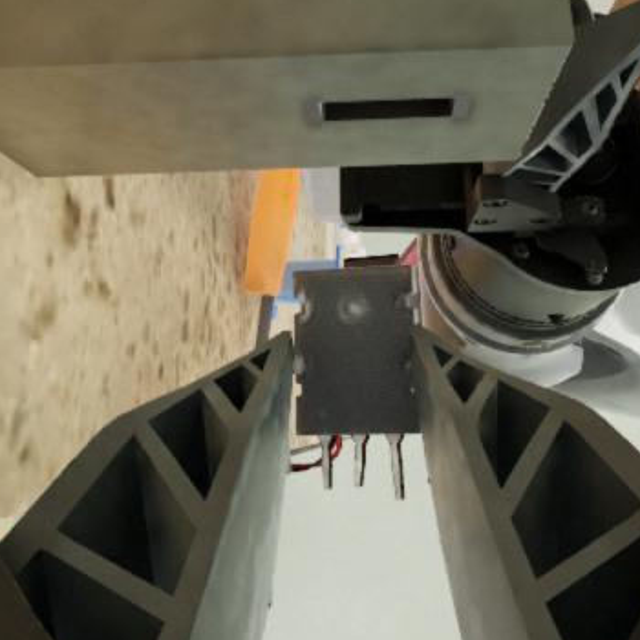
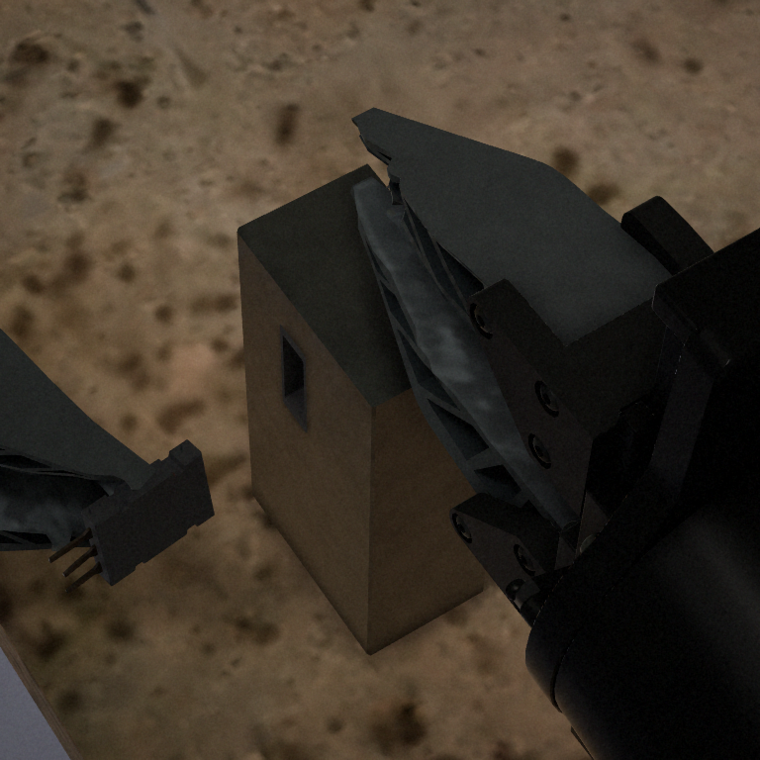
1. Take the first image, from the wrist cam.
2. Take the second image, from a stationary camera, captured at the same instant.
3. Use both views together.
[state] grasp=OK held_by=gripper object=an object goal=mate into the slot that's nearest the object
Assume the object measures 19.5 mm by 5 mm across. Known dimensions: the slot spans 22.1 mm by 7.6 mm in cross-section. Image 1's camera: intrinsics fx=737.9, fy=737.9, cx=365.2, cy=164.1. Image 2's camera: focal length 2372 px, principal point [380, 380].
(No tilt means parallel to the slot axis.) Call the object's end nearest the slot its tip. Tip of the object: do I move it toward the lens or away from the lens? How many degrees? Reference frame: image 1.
Away from the lens, 8°

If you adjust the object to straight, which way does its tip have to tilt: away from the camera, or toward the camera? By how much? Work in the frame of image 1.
Away from the camera, 8 degrees

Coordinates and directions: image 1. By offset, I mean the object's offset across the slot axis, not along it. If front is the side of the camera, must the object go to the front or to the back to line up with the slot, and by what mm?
To the front, 6 mm.

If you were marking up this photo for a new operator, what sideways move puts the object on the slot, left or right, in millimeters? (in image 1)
Right, 6 mm

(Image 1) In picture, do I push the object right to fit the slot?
Yes
